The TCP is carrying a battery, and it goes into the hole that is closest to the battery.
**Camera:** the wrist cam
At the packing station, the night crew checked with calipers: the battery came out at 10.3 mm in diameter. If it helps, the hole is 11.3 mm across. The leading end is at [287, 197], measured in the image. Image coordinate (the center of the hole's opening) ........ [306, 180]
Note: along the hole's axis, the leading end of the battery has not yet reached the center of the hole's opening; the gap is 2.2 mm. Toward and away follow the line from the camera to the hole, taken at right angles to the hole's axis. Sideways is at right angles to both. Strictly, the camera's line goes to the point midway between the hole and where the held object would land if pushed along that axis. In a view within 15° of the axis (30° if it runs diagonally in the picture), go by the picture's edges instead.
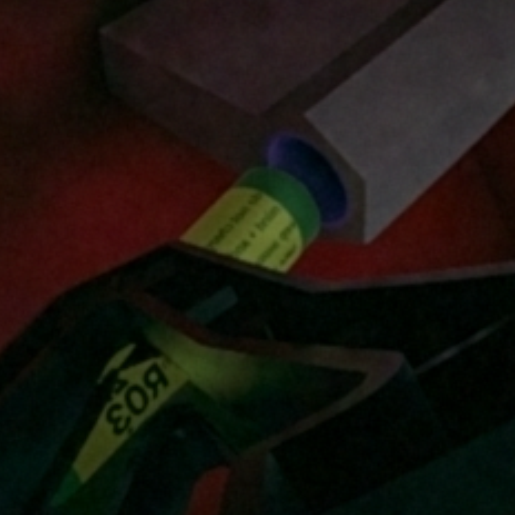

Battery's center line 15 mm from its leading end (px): [207, 283]
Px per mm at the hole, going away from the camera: 4.9
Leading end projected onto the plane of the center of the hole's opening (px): [300, 186]
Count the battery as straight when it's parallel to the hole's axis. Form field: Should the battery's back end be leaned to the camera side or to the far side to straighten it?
The back end should be leaned 7.5° to the far side.
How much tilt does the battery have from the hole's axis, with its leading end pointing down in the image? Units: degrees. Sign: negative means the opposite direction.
-6.9
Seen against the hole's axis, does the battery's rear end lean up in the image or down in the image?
Down
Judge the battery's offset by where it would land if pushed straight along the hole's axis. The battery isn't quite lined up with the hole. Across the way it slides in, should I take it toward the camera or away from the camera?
toward
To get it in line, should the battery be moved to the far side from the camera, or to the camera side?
To the camera side, 2 mm.
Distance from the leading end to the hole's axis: 2 mm
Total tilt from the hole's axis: 10.2 degrees
